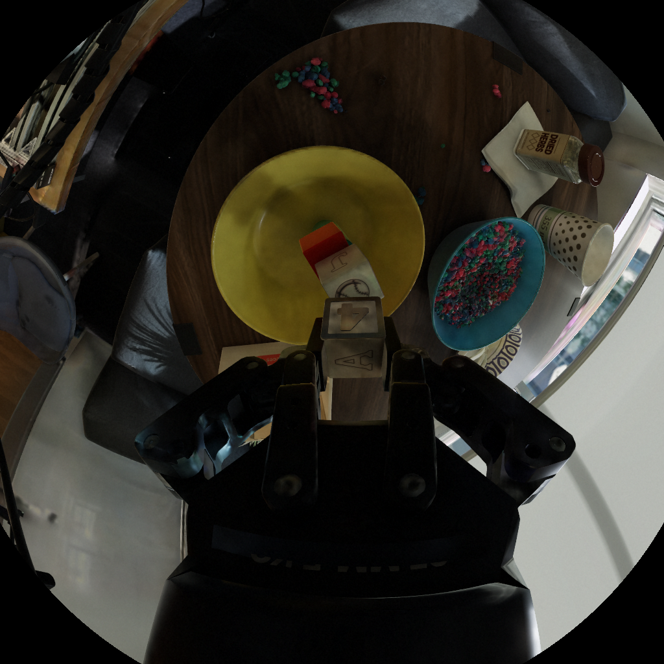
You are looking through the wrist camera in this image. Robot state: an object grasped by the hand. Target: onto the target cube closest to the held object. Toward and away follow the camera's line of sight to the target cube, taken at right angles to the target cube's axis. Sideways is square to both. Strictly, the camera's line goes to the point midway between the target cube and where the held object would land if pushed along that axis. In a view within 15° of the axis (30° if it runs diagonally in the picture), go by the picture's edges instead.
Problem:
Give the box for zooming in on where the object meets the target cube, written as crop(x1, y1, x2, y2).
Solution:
crop(260, 240, 410, 390)
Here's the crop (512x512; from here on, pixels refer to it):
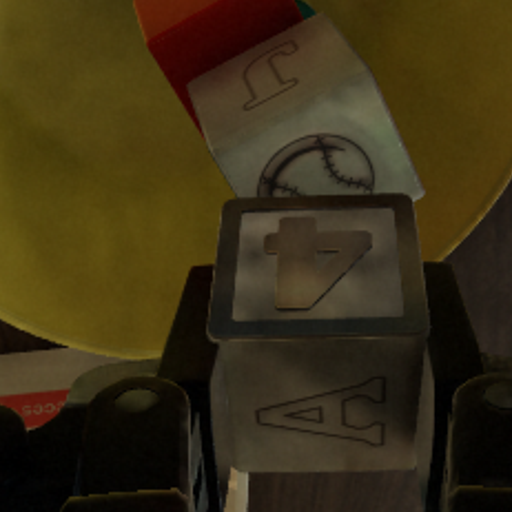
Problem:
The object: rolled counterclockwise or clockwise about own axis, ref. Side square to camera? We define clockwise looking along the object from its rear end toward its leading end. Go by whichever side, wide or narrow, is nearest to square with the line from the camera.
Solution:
counterclockwise
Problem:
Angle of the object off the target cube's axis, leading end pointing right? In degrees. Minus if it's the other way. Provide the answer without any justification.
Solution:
15
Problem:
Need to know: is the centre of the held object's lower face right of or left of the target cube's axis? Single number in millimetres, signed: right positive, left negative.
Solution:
-7.3
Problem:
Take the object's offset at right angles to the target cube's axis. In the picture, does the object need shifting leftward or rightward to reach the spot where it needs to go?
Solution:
It needs shifting rightward.
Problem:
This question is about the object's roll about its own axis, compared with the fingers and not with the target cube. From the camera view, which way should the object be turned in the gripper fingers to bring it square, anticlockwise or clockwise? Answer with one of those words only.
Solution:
clockwise
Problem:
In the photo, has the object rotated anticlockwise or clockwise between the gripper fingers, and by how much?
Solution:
It has rotated 2° anticlockwise between the fingers.
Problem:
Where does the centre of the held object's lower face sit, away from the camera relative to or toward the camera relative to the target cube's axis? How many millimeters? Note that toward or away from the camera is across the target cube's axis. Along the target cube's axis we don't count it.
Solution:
5.9 mm away
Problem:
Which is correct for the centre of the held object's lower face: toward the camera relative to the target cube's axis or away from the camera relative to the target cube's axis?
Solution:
away
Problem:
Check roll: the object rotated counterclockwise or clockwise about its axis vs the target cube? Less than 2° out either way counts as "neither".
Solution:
clockwise
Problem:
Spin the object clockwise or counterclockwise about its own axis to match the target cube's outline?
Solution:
counterclockwise
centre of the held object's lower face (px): (321, 267)
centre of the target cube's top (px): (324, 175)
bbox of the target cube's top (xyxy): [207, 66, 429, 273]
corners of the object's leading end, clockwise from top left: (222, 197), (412, 189), (408, 330), (241, 335)
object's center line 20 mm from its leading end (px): (322, 356)
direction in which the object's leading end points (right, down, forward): [0.06, -0.69, 0.72]
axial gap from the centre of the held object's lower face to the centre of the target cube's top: 15.5 mm
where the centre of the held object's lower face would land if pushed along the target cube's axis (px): (299, 218)
